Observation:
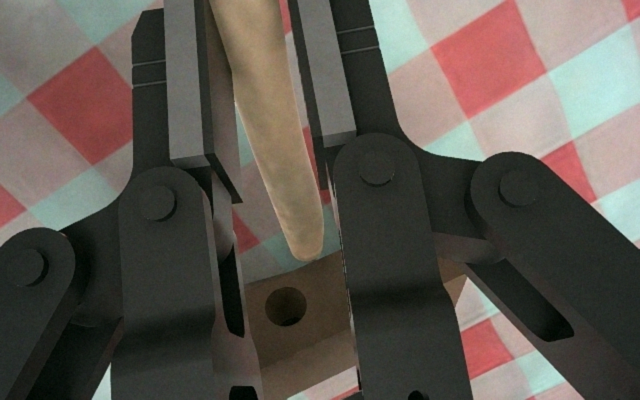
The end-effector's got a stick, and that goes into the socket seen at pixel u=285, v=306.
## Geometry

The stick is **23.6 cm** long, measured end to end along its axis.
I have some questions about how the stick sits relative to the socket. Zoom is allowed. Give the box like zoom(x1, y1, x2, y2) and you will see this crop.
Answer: zoom(190, 140, 450, 400)
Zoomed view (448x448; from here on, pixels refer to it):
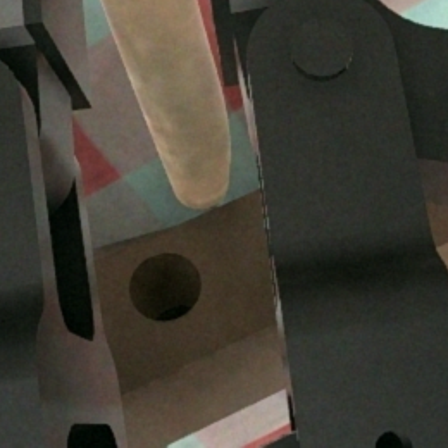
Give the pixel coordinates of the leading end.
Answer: (201, 183)
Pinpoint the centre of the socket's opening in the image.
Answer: (165, 286)
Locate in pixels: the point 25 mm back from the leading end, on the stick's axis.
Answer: (190, 134)
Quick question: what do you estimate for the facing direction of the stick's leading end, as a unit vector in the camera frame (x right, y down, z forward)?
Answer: [0.06, 0.47, 0.88]
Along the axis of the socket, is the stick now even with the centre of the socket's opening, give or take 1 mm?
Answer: no
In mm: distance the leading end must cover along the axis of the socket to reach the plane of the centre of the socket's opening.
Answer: 11 mm
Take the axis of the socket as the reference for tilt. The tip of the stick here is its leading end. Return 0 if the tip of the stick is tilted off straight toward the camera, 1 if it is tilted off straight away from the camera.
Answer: 1
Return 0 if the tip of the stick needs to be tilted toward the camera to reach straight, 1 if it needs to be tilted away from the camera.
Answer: 0
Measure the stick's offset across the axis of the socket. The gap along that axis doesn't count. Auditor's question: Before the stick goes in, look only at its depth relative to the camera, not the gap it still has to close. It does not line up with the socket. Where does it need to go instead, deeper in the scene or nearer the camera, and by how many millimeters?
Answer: Nearer the camera, 17 mm
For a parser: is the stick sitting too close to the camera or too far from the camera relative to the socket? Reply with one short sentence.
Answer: It is too far from the camera.
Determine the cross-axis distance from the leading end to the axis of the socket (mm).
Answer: 22
